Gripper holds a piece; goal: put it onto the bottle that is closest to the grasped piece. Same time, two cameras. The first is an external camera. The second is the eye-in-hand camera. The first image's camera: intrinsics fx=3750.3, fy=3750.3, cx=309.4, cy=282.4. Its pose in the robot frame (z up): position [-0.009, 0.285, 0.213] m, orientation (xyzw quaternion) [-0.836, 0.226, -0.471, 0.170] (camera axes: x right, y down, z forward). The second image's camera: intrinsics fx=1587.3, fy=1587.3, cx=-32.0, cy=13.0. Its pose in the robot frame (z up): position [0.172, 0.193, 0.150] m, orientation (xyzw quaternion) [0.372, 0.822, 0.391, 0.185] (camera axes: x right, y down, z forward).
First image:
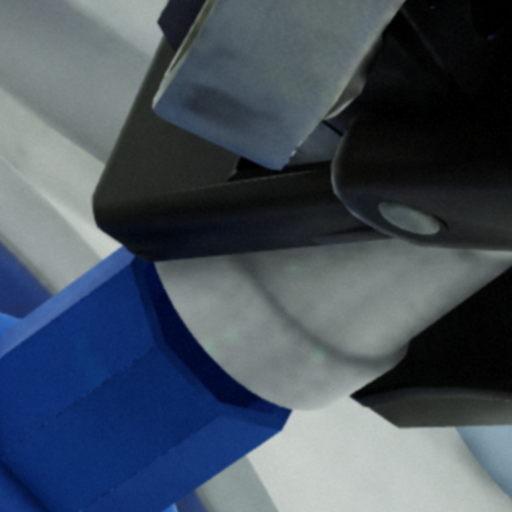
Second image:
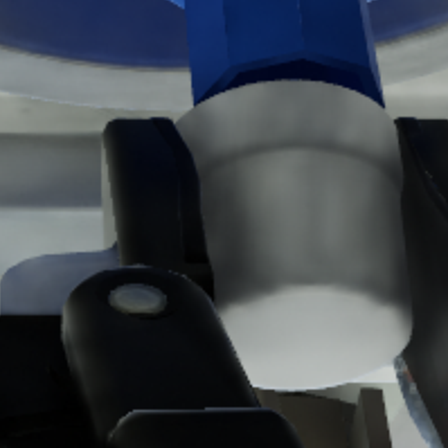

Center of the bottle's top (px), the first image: (220, 324)
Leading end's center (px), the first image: (251, 276)
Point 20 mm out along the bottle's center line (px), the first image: (395, 201)
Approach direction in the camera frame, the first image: [-0.71, 0.50, 0.50]
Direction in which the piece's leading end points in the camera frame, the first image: [-0.72, 0.47, 0.52]
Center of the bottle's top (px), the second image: (289, 108)
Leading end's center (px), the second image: (278, 151)
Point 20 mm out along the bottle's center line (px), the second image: (311, 274)
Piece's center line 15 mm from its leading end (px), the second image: (293, 272)
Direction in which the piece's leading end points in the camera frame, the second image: [0.02, -0.76, 0.65]
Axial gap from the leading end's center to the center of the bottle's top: 3 mm
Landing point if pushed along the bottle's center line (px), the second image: (275, 130)
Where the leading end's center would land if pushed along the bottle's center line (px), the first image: (227, 292)
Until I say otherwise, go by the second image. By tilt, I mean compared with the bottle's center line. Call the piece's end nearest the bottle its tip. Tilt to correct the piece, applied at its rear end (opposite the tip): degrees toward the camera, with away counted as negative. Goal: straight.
-2.2°
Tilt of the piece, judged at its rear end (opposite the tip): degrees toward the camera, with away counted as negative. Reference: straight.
2.2°
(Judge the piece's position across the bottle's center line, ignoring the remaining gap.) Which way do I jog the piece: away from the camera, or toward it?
toward
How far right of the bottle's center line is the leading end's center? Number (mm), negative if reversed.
-2
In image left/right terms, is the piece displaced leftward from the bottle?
Yes
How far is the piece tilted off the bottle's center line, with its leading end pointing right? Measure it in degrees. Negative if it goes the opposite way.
0.1
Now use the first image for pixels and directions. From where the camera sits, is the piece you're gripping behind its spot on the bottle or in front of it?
Behind
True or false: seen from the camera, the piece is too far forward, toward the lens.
False
